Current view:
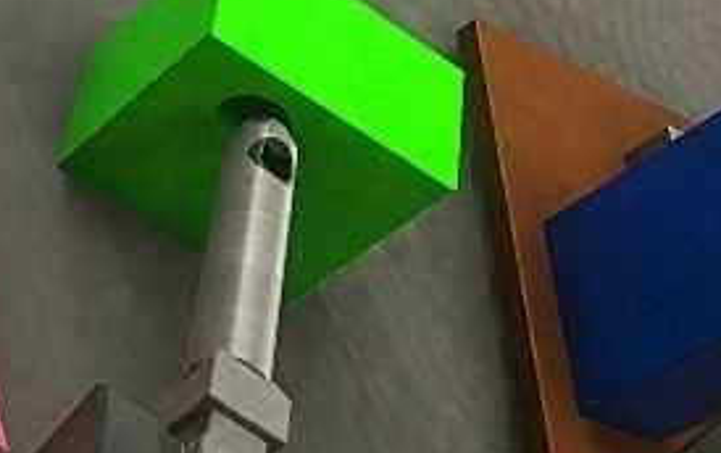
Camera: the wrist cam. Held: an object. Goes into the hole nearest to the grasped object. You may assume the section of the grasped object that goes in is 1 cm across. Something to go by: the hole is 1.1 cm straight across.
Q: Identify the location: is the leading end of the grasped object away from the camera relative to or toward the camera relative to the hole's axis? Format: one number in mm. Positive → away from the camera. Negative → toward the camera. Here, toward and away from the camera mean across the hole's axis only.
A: 0.1

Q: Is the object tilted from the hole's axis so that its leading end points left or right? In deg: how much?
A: 1.1° left

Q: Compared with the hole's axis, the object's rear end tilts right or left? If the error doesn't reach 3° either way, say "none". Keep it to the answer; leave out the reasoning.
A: none

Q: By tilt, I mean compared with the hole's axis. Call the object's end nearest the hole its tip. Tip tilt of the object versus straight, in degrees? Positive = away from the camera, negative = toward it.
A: +9.5°

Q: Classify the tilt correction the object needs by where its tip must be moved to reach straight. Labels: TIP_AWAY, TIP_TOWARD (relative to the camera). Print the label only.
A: TIP_TOWARD

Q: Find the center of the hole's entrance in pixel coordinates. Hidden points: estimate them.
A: (252, 123)

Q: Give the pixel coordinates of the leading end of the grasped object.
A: (262, 135)

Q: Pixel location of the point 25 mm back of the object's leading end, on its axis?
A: (244, 262)

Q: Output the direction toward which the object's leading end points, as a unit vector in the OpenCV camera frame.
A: [0.07, -0.48, 0.88]

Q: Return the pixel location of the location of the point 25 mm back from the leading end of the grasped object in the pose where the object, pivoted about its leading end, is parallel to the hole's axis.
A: (236, 284)

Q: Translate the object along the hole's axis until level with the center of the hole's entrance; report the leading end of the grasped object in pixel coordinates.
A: (264, 126)
